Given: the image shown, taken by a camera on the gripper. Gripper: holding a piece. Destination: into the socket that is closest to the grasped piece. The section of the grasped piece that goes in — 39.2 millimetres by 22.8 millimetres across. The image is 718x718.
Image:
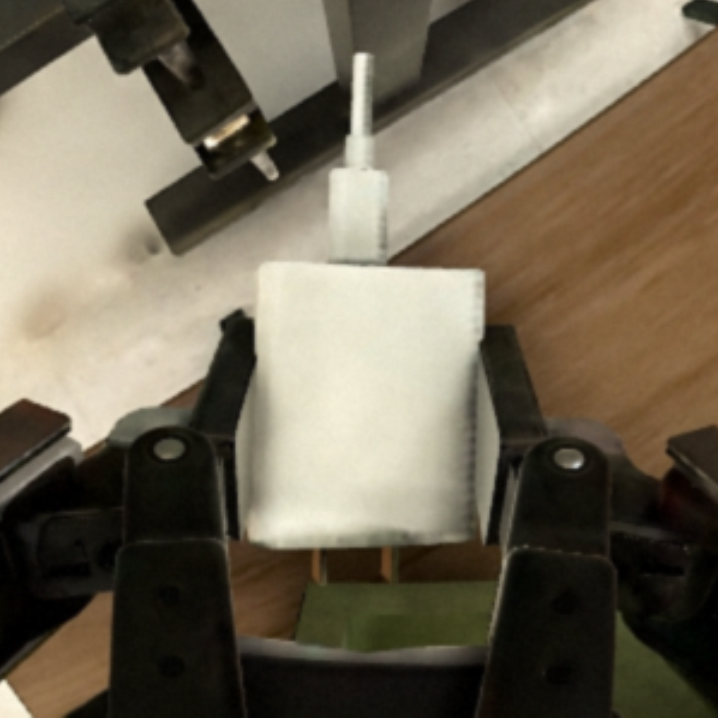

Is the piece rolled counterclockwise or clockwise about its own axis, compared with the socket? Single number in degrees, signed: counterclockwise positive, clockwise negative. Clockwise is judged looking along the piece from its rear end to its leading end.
15
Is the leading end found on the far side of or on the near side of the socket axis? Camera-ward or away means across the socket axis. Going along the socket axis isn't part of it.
Near side
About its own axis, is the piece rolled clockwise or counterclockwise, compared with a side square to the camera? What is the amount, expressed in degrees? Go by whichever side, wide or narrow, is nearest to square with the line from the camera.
Counterclockwise, 15 deg
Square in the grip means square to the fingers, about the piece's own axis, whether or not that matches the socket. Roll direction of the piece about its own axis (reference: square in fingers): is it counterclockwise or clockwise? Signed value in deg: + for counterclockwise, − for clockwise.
14
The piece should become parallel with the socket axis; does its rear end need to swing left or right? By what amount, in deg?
Left, 1 deg
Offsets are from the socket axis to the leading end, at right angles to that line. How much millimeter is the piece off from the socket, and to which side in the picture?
18.8 mm to the left
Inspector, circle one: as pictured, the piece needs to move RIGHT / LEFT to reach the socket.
Right
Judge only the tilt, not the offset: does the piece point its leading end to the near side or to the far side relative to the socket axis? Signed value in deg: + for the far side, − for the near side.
-4
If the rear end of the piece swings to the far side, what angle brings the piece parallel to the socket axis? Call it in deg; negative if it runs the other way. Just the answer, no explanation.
-4
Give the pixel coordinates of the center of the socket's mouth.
(456, 639)
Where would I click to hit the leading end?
(354, 579)
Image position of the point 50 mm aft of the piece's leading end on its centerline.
(363, 305)
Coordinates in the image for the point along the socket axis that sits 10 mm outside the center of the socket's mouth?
(458, 592)
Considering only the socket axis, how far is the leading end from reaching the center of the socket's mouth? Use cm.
1.43 cm
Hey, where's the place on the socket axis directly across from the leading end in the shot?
(459, 571)
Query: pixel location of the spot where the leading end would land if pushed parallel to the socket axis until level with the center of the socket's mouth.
(353, 649)
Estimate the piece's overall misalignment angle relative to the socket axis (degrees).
4 deg
